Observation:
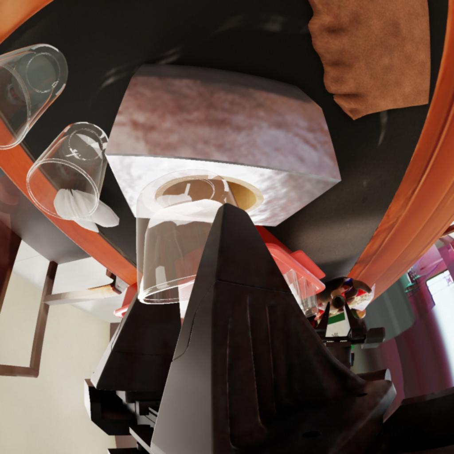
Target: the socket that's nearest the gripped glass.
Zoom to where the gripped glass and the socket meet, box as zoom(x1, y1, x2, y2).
zoom(60, 70, 310, 320)
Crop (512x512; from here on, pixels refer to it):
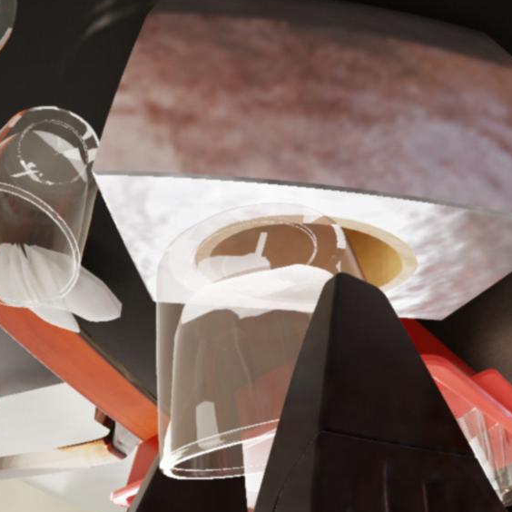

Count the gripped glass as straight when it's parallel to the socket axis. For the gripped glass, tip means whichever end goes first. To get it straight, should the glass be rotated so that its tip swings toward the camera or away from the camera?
Toward the camera

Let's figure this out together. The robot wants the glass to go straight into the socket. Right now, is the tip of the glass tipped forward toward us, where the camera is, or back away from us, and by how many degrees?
Back away from us, 7.8 degrees.

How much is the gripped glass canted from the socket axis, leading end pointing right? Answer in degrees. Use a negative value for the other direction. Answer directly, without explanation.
-11.7

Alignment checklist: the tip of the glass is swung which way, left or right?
left

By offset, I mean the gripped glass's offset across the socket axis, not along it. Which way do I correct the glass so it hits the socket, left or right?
right

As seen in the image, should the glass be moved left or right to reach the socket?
Right

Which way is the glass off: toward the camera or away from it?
Toward the camera, 21.5 mm.

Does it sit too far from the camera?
No.
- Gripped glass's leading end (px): (256,254)
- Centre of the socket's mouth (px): (305,268)
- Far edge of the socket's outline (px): (300,299)
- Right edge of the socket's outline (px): (400,273)
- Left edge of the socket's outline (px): (208,264)
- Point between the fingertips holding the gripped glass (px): (269,342)
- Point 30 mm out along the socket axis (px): (303,372)
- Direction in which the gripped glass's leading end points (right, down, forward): [-0.22, -0.90, 0.37]
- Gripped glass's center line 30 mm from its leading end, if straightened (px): (249,379)
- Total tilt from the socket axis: 14.0°
